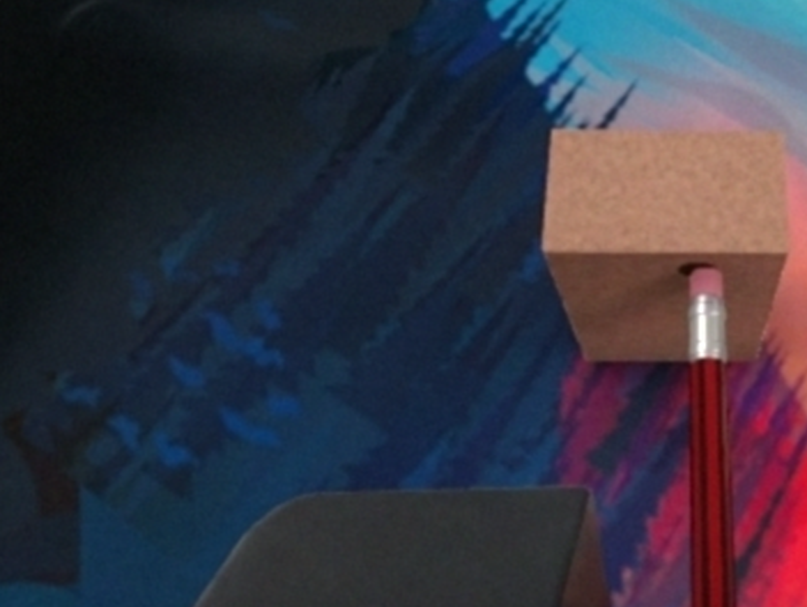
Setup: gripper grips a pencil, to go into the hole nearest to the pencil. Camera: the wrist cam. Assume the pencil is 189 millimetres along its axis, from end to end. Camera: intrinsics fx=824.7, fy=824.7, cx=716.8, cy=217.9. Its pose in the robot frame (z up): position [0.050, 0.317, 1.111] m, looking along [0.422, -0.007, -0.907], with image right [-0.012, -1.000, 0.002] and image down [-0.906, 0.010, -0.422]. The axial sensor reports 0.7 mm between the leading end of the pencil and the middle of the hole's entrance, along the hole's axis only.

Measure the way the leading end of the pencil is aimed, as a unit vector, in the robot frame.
[0.99, 0.02, -0.12]
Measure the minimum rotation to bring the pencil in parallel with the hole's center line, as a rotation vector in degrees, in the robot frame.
[0, -7, -1]
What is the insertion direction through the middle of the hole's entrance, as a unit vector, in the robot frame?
[1.00, 0.00, 0.00]
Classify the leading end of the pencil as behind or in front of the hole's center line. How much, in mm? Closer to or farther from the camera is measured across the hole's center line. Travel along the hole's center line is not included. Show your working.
Leading end at [706, 273], hole at [697, 269]
Gap along the axis ≈ 0.7 mm
Pushed straight in, it lands at [706, 270]
Its miss has a component of 1.1 px away from the viewer
Scale that way ≈ 1.59 px/mm
Offset = 1.1 / 1.59 = 0.7 mm
Answer: 0.7 mm behind
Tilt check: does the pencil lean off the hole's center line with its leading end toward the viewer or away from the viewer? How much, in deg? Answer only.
7 deg away
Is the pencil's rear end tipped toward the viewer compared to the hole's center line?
yes
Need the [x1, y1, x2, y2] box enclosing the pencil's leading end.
[690, 266, 721, 280]
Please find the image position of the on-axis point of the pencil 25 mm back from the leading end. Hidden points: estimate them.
[708, 377]
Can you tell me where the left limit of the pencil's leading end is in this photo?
[690, 273]
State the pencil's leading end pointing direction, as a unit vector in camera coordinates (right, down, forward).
[-0.03, -0.85, 0.53]
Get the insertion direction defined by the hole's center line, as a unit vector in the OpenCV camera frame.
[-0.01, -0.91, 0.42]
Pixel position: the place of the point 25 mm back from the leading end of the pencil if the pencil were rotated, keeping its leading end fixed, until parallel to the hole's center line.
[706, 381]
